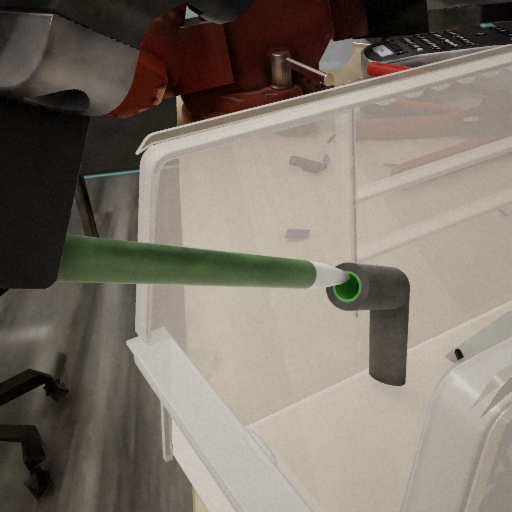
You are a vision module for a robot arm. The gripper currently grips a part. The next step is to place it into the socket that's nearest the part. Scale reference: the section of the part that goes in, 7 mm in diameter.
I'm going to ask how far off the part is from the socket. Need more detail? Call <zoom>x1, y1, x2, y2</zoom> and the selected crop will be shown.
<zoom>300, 220, 400, 320</zoom>
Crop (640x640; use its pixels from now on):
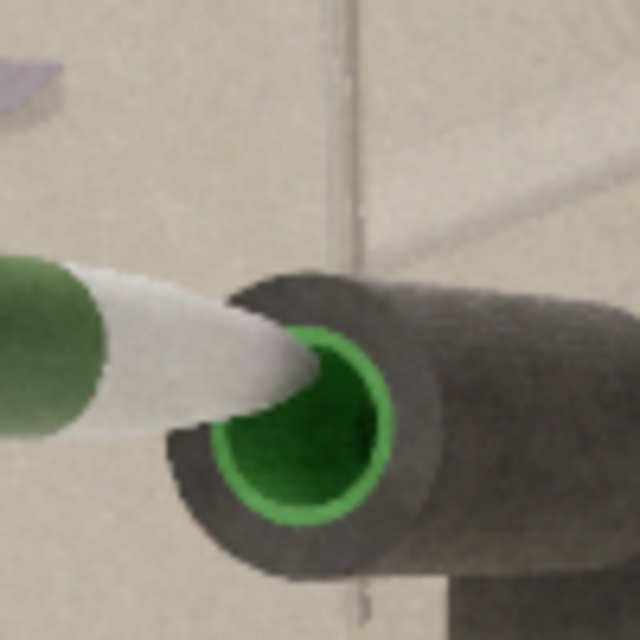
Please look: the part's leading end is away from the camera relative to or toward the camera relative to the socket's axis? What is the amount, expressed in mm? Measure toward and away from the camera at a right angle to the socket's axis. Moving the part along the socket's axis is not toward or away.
Toward, 2 mm
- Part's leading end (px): (310, 368)
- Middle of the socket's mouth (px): (300, 425)
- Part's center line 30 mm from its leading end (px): (45, 349)
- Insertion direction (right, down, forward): [0.54, 0.05, 0.84]
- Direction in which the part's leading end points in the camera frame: [0.54, 0.06, 0.84]
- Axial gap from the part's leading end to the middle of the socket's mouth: 3 mm
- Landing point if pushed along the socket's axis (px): (331, 369)
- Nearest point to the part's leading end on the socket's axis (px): (279, 424)
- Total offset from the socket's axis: 3 mm
